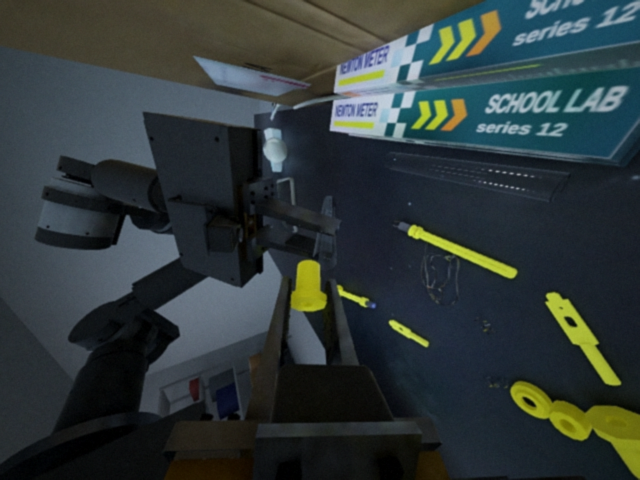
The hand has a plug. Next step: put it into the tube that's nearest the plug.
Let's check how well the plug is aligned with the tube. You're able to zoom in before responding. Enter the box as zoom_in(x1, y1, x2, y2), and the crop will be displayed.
zoom_in(250, 240, 350, 340)
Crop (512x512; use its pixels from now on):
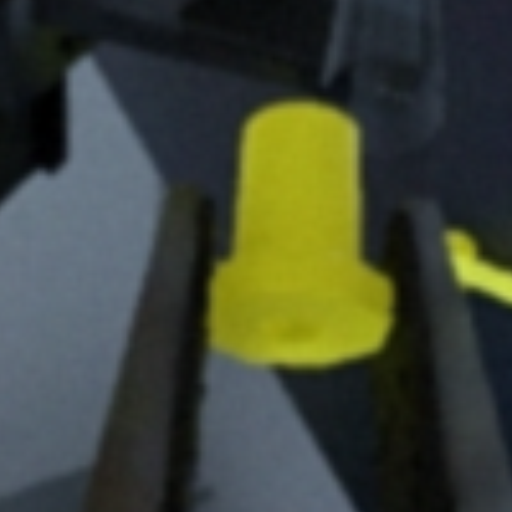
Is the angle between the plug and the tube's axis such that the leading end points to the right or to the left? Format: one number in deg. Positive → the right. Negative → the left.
-6
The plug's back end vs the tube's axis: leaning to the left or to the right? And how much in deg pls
Right, 6°
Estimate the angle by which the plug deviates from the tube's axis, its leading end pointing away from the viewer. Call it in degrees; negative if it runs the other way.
-21
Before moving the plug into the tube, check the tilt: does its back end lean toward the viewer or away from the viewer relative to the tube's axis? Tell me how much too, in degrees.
Away, 21°
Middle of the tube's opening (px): (382, 112)
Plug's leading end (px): (301, 133)
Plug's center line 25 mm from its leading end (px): (294, 304)
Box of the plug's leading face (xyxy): [244, 101, 358, 162]
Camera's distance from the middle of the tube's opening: 14.5 cm
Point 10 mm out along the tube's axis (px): (379, 155)
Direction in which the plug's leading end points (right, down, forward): [0.00, -0.77, 0.64]
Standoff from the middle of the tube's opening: 6.0 mm
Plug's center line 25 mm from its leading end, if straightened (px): (277, 259)
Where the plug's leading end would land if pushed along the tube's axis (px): (306, 108)
